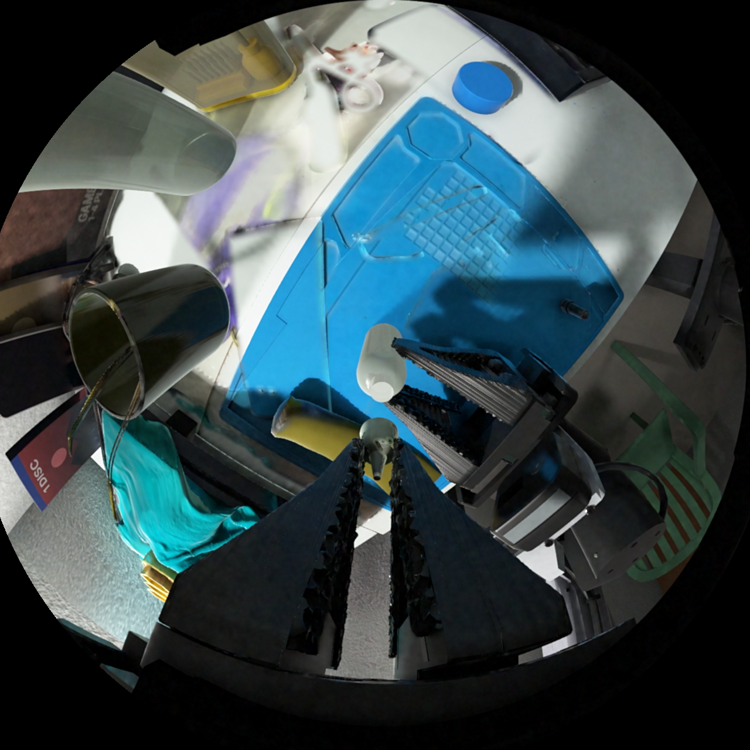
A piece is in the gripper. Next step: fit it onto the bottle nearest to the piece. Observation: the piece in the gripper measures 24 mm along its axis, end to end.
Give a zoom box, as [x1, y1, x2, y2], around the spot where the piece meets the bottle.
[310, 370, 450, 510]
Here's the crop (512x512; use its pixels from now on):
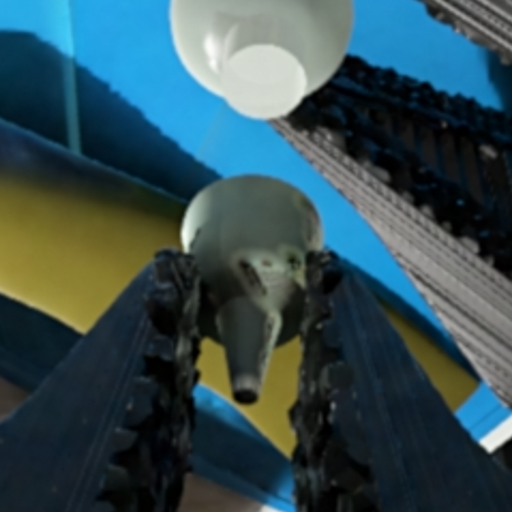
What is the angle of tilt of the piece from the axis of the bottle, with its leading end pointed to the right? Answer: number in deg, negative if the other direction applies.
0
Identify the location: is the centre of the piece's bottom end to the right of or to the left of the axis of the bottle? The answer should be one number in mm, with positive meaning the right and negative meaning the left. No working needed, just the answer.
-0.3
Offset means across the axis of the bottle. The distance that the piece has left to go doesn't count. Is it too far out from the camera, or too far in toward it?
Too far out from the camera, 2.9 mm.
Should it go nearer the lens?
Yes
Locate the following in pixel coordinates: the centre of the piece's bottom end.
(253, 230)
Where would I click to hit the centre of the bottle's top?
(263, 82)
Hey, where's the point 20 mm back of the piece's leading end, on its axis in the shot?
(246, 366)
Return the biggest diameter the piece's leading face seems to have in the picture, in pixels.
139 px
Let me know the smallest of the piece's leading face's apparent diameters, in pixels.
108 px
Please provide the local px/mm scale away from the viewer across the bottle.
6.8
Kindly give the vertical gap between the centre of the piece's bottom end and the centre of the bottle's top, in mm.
26.8 mm
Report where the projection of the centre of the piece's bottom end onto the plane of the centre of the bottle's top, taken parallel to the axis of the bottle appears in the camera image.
(260, 102)
